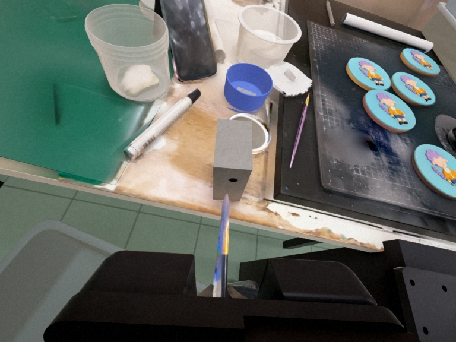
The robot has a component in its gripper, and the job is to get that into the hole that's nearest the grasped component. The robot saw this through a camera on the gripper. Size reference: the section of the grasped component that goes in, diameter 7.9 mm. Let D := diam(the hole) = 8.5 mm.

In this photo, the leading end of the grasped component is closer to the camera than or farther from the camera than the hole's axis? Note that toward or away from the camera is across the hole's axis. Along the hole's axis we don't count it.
closer
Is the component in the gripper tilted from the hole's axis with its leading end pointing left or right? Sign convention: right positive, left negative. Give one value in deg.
1
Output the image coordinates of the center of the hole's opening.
(233, 180)
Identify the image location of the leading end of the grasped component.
(226, 194)
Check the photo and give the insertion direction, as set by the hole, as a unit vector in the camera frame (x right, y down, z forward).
[0.04, -0.88, 0.47]
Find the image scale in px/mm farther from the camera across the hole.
0.4
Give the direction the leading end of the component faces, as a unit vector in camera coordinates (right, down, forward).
[0.06, -0.88, 0.46]
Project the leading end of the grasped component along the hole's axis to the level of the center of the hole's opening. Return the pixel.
(227, 175)
